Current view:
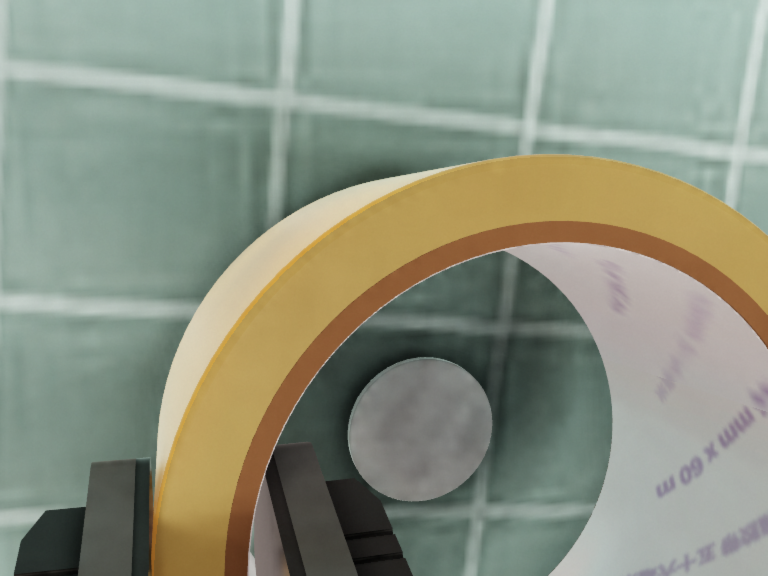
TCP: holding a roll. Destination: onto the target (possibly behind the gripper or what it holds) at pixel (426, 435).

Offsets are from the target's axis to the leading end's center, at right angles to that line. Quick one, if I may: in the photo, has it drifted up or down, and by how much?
Up, 2.2 mm
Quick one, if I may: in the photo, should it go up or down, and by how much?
Down, 2.2 mm
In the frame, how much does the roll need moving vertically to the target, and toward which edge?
2.2 mm, toward the bottom edge
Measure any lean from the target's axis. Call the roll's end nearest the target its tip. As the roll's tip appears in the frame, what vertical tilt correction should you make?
Tip tilted up
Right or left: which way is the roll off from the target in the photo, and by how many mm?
Left, 2.0 mm
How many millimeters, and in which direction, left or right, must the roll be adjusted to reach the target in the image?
2.0 mm, right
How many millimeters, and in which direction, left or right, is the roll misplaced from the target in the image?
2.0 mm, left
